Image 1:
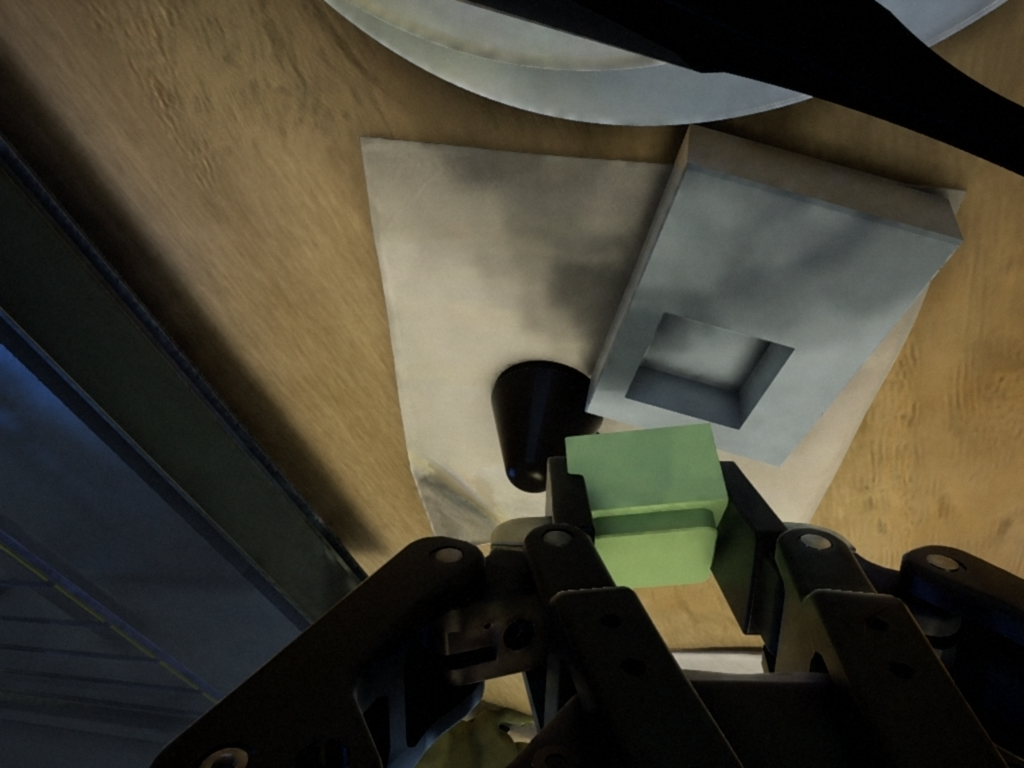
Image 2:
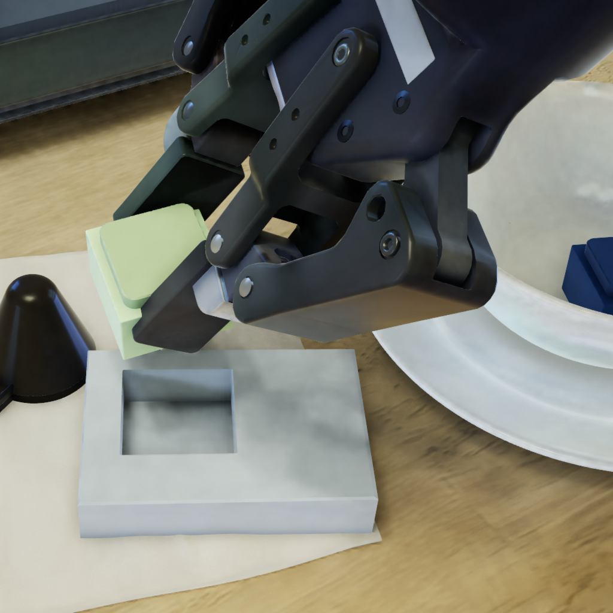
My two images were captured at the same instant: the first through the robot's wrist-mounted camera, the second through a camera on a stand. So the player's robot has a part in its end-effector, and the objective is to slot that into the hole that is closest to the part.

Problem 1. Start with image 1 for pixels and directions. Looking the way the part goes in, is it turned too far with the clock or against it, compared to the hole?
Against it
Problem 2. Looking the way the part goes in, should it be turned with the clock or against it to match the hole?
With it
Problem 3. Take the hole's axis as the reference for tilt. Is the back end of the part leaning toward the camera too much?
No
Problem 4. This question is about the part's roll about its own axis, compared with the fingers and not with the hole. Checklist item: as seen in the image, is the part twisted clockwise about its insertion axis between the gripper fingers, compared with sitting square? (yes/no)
No
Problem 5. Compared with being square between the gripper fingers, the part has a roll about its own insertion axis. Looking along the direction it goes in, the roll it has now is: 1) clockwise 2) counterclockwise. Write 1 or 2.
2
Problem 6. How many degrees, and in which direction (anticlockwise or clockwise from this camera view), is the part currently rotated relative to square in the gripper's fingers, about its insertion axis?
9°, anticlockwise
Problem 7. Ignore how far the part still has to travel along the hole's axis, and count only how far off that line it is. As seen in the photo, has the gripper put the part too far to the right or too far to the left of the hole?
It has put it too far to the left.
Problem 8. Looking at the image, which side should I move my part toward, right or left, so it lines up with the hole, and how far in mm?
Right, 14.4 mm
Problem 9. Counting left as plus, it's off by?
14.4 mm
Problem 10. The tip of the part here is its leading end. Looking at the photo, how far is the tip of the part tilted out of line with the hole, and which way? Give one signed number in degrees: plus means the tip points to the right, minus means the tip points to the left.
-13°
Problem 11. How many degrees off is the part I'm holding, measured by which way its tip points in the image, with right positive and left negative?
-13°
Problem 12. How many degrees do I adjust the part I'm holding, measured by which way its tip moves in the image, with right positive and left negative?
13°
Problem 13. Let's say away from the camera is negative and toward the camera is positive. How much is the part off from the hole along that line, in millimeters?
-0.9 mm
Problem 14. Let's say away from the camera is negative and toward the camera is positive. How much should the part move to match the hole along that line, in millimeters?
+0.9 mm
